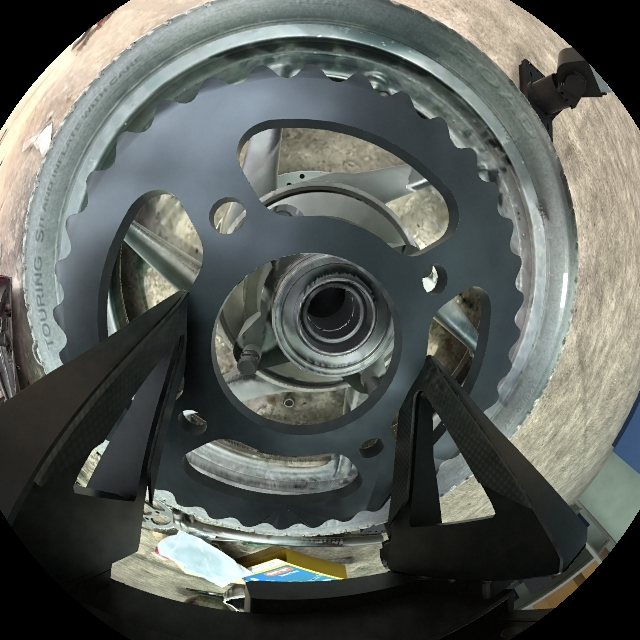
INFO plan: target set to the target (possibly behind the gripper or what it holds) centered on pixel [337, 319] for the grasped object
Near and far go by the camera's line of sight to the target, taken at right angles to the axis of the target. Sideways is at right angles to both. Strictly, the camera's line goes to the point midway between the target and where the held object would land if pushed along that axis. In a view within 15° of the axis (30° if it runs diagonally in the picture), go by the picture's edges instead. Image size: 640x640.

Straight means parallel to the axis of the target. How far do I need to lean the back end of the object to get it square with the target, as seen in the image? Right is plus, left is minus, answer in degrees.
-5°

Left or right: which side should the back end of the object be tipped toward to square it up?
Left

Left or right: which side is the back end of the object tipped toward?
Right

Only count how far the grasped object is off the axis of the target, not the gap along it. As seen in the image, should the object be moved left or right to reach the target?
Right
